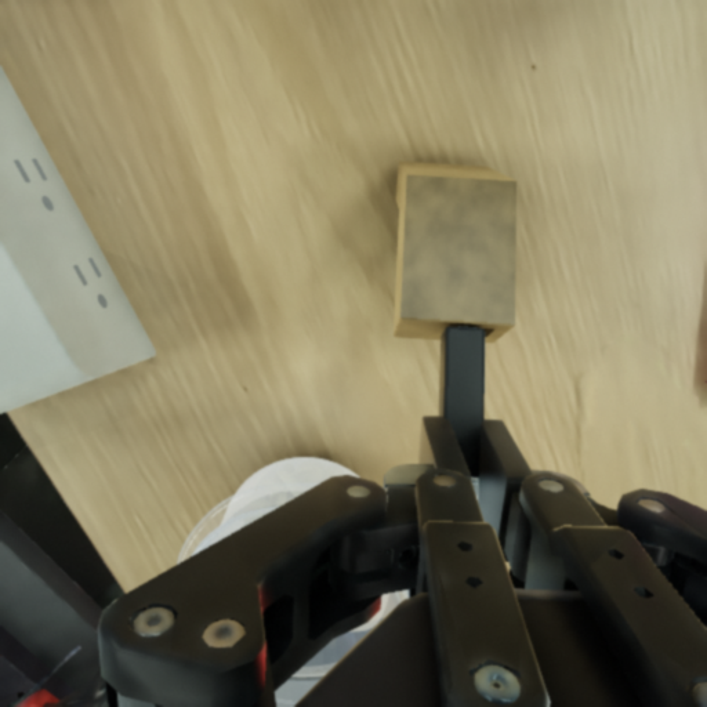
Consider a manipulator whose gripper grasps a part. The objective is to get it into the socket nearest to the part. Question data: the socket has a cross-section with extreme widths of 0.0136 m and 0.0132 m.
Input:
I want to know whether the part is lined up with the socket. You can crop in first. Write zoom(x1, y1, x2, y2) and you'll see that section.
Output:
zoom(320, 250, 540, 470)
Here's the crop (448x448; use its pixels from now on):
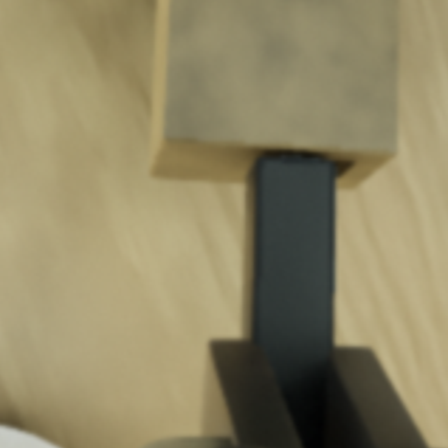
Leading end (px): (290,163)
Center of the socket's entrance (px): (301,168)
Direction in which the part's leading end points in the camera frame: [0.05, -0.98, 0.18]
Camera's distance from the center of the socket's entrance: 18.5 cm
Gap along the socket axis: 1.1 mm
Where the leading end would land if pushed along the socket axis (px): (290,156)
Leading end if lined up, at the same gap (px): (301,175)
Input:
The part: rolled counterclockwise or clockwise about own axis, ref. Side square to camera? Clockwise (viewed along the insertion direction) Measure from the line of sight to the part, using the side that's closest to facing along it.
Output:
Clockwise
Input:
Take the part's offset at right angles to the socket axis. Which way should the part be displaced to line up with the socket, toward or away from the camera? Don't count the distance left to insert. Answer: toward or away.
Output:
away
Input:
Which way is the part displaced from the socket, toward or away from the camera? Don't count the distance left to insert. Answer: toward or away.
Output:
toward
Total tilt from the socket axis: 0°
